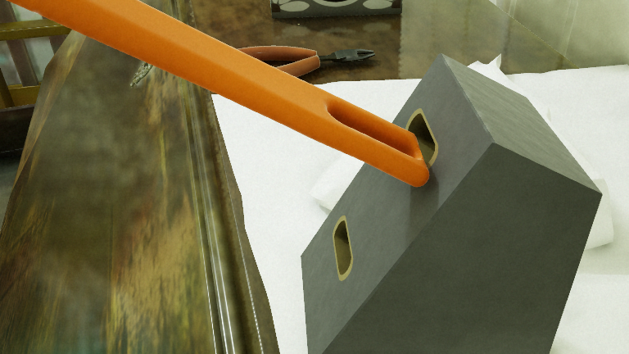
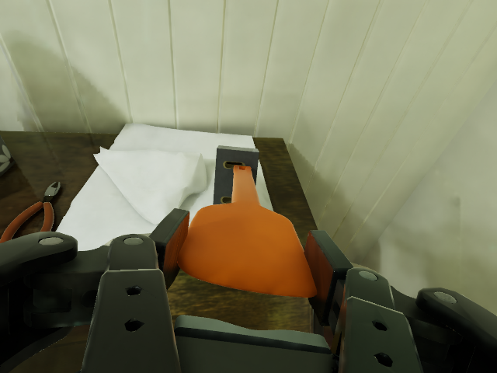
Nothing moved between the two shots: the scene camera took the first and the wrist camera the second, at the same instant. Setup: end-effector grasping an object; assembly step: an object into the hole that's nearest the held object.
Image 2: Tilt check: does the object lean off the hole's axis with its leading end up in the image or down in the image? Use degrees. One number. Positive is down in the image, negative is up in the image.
1
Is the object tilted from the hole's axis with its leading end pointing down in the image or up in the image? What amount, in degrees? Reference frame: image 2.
Down, 1°
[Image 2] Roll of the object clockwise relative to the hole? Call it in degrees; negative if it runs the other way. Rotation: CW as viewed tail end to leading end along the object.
1
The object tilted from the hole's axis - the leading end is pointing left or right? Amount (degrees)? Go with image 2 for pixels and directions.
0°
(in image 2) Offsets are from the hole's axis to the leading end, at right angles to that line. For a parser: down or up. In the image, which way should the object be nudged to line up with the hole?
up
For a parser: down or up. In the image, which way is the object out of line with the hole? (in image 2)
down
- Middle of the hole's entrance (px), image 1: (420, 139)
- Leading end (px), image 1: (420, 162)
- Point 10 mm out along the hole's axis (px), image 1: (392, 126)
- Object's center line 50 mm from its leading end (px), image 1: (260, 90)
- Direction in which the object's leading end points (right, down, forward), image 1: [0.87, 0.36, 0.33]
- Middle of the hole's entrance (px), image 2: (234, 165)
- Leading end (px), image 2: (242, 168)
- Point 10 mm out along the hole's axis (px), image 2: (233, 166)
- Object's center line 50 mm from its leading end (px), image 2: (242, 175)
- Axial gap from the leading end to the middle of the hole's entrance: 1.6 mm
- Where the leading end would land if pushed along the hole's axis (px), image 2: (242, 167)
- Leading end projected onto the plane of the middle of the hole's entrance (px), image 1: (424, 164)
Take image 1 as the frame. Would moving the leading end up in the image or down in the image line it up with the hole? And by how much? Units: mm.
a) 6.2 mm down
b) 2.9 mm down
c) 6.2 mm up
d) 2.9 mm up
c
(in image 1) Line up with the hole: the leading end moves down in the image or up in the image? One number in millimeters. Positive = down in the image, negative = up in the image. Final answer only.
-6.2
